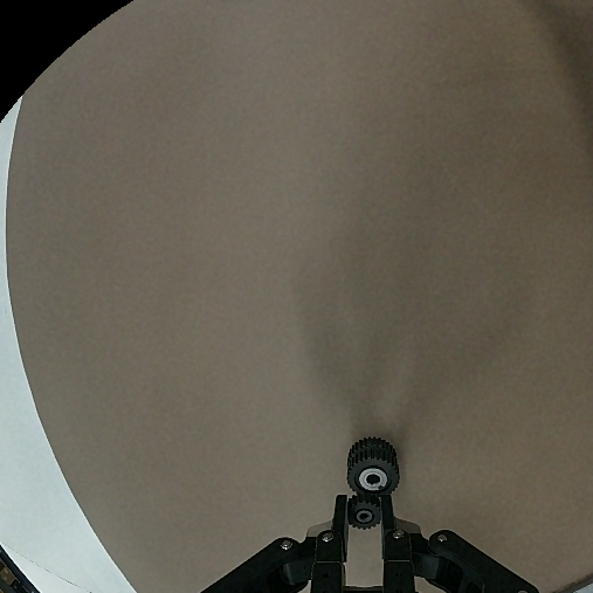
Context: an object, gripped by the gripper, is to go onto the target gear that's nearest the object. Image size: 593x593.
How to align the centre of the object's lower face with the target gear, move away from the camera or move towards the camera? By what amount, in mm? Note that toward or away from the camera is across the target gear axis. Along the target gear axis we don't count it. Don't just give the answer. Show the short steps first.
Leading end at x=363, y=506, target gear at x=373, y=479
Gap along the axis ≈ 10.1 mm
Pushed straight on, it lands at x=364, y=496
Its miss has a component of 16.9 px away from the camera
Scale that way ≈ 1.24 px/mm
Offset = 16.9 / 1.24 = 13.6 mm
=> towards, 13.6 mm

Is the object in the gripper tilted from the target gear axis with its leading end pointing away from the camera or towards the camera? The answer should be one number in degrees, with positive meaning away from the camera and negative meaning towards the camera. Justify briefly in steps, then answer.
Leading end at x=363, y=506
10 mm back along its center line: x=364, y=516
If it were straight, that would be at x=363, y=517
The difference has a component of 0.9 px towards the camera
At about 1.21 px/mm, that's 0.9 / 1.21 = 0.7 mm
Its back end leans asin(0.7 / 10) = 4° that way, so its leading end points away from the camera
=> 4

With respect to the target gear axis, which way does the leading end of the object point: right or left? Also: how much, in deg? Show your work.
Leading end at x=363, y=506
10 mm back along its center line: x=364, y=516
If it were straight, that would be at x=363, y=517
The difference has a component of 1.2 px right
At about 1.72 px/mm, that's 1.2 / 1.72 = 0.7 mm
Its back end leans asin(0.7 / 10) = 4° that way, so its leading end points left
=> left, 4°

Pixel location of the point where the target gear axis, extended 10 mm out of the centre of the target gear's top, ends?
x=372, y=489

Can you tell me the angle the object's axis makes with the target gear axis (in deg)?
6°
